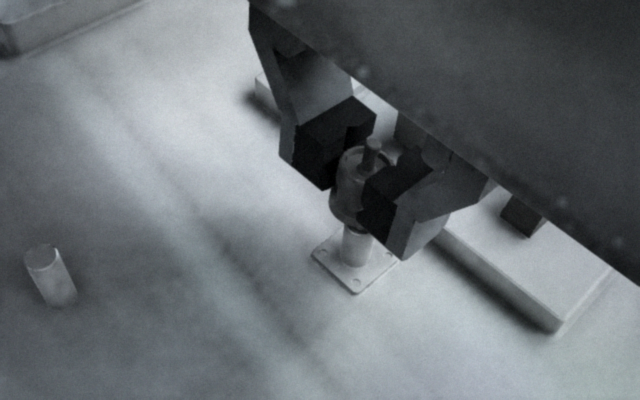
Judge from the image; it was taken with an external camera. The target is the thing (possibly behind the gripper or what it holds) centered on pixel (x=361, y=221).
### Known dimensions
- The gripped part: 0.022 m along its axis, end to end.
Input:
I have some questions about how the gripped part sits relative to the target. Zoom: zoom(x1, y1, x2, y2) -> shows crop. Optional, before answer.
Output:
zoom(300, 120, 460, 280)
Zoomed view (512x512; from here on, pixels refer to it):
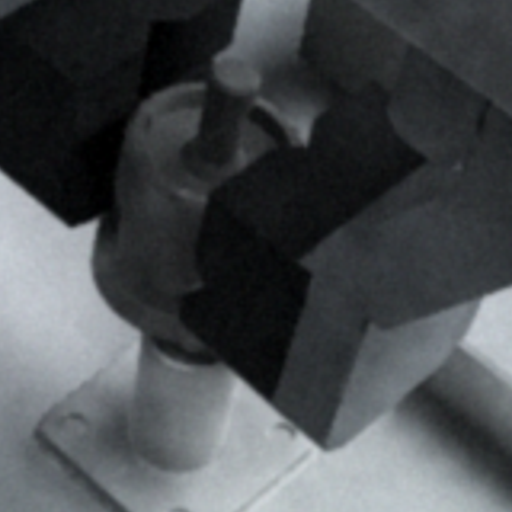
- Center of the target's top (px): (196, 325)
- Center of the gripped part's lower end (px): (182, 275)
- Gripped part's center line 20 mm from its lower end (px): (229, 95)
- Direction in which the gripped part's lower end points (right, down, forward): [-0.13, 0.65, 0.75]
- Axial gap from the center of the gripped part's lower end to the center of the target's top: 1 mm
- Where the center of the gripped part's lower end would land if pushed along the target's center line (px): (180, 284)
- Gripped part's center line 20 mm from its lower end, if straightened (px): (210, 106)
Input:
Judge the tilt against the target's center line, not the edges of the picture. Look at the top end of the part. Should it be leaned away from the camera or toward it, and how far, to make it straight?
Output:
Toward the camera, 4 degrees
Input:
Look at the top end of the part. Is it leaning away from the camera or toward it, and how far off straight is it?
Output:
Away from the camera, 4 degrees
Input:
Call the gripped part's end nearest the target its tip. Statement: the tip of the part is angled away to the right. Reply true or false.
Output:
false
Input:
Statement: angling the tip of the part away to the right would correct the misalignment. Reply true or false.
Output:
true
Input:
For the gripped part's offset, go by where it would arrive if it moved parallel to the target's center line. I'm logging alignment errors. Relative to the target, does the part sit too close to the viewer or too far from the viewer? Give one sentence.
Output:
It sits too far from the viewer.
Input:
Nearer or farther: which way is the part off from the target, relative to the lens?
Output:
Farther
